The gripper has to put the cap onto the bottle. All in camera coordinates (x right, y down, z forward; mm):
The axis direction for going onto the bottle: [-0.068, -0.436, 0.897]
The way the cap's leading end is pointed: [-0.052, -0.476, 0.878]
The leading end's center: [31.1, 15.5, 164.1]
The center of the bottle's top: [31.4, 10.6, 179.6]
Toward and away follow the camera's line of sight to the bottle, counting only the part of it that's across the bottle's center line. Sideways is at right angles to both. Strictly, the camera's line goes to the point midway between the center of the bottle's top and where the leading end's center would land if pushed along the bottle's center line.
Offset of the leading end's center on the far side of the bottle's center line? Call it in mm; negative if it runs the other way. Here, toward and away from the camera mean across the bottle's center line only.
-3
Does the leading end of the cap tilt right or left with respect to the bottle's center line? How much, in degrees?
right, 2°
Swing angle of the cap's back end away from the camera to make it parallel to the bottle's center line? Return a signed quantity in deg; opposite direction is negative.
-2
